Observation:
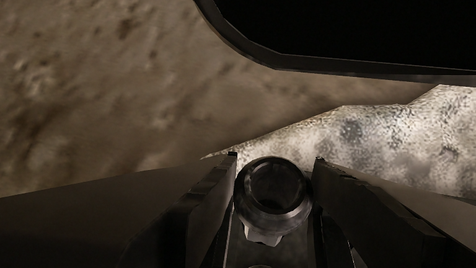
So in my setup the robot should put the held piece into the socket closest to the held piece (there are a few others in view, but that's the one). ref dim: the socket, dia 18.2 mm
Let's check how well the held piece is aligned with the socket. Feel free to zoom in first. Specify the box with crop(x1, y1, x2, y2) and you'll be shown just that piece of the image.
crop(200, 158, 310, 268)
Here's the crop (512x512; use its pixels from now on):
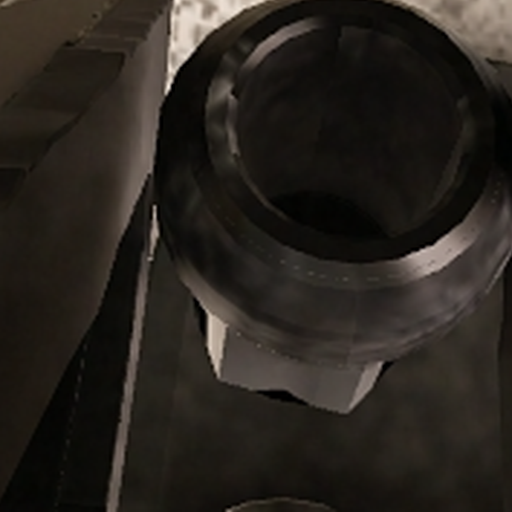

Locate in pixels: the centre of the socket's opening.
(305, 286)

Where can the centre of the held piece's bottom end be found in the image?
(305, 292)

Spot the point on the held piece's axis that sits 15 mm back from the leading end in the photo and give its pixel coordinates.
(326, 212)

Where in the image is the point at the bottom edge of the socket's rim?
(307, 405)

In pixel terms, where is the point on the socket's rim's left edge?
(190, 286)

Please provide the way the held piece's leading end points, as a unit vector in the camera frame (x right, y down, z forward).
[-0.02, 0.53, 0.85]

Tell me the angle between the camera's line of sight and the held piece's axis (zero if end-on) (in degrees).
19

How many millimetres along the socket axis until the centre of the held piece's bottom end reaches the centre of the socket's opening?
Unclear from nearly end-on: about 10 to 25 mm. A side view would settle it.

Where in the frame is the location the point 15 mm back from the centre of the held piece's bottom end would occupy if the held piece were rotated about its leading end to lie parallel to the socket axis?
(311, 267)

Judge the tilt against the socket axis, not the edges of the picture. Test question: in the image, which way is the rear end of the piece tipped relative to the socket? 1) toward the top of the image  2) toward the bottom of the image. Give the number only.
1

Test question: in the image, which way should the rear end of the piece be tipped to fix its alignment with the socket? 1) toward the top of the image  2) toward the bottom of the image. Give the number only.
2

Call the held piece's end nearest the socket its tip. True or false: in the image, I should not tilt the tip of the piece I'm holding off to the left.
True

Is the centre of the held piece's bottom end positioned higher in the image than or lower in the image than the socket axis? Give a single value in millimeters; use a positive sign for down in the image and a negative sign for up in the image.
+2.6

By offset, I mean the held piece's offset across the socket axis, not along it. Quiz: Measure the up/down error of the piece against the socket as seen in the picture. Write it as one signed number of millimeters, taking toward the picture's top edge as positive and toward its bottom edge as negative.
-2.6 mm

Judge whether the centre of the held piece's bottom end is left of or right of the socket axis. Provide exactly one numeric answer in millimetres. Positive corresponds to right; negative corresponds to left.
-0.5
